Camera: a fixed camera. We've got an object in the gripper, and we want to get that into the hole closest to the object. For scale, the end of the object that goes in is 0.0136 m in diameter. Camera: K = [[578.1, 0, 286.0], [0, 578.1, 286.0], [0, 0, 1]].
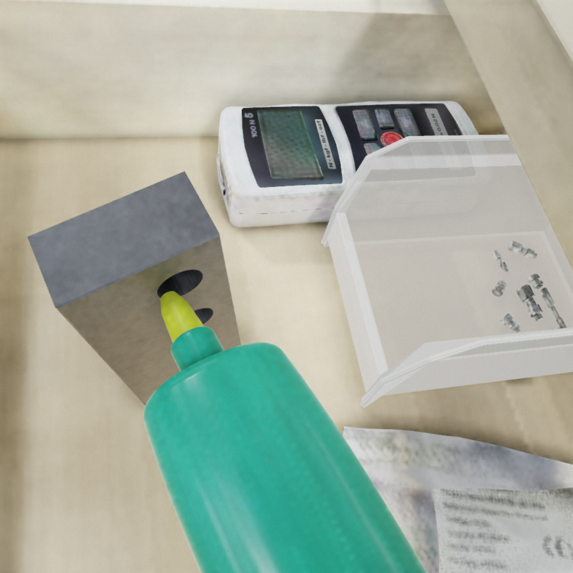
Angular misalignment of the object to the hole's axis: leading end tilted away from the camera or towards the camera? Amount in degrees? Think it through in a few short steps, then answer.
If it were straight, the object would be seen about 64° from end-on
It's seen about 59° from end-on
Its rear end leans 64 - 59 = 5° towards the camera, so its leading end points away from the camera
=> away, 5°
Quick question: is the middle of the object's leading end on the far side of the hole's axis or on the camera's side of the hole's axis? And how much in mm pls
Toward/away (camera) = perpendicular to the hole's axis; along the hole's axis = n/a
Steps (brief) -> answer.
Leading end at [168, 296], hole at [180, 284]
Gap along the axis ≈ 2.8 mm
Pushed straight in, it lands at [164, 288]
Its miss has a component of 3.3 px towards the camera
Scale that way ≈ 1.49 px/mm
Offset = 3.3 / 1.49 = 2.2 mm
=> camera's side, 2.2 mm
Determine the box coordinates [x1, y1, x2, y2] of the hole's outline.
[157, 269, 202, 298]
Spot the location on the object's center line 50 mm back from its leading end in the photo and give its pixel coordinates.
[244, 439]
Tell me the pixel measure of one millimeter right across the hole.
3.3
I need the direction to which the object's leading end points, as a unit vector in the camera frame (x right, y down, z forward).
[-0.49, -0.75, 0.44]
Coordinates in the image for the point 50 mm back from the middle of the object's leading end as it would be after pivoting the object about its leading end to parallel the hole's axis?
[241, 445]
